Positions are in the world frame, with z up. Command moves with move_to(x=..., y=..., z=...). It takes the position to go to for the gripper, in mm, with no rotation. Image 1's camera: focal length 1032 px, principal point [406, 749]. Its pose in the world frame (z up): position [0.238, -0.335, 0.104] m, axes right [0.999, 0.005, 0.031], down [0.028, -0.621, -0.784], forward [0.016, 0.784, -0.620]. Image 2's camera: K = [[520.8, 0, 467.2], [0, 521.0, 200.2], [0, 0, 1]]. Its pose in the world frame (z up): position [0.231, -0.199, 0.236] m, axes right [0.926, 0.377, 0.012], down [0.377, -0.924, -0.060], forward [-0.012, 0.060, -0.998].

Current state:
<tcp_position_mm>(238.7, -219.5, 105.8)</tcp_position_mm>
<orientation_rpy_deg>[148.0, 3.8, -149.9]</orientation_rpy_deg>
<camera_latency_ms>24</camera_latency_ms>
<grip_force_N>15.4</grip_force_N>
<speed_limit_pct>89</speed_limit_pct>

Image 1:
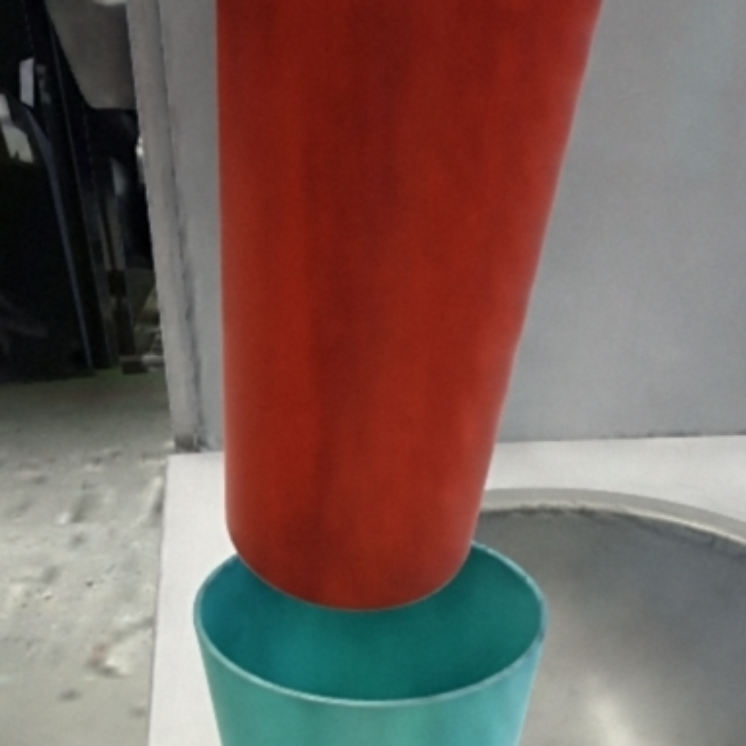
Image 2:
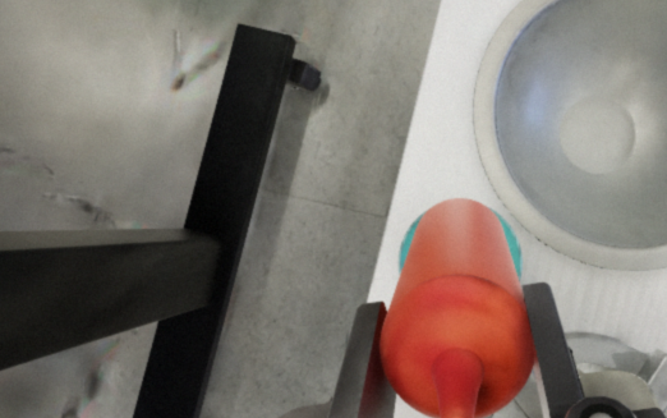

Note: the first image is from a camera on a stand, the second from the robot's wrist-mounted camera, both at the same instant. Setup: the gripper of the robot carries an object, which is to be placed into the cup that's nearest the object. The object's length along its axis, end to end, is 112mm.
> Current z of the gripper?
105.8 mm

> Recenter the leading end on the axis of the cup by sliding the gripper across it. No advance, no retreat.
move_to(x=242.2, y=-227.3, z=105.8)

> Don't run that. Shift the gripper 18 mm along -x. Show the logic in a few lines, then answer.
Now at (238.7, -219.5, 105.8)
Move by (-18.0, 0.0, 0.0)
x: 238.7 - 18.0 = 220.7
y: -219.5 + 0.0 = -219.5
z: 105.8 + 0.0 = 105.8
So: move_to(x=220.7, y=-219.5, z=105.8)
